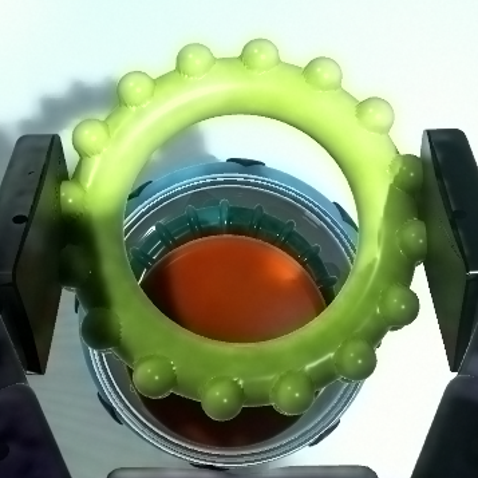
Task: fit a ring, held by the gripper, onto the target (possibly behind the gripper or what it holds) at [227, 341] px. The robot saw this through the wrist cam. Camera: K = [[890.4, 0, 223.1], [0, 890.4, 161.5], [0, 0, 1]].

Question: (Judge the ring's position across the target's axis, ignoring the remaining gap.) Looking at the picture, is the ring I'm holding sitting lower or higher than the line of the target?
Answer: higher
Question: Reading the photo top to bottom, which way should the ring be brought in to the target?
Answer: Toward the bottom
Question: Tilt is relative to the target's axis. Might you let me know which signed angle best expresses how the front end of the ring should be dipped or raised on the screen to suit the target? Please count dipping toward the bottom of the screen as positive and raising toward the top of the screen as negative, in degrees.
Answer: -7°
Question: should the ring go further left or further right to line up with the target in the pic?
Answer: further left
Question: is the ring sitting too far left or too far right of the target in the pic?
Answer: too far right
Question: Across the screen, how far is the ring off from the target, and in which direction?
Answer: 2.6 mm to the right
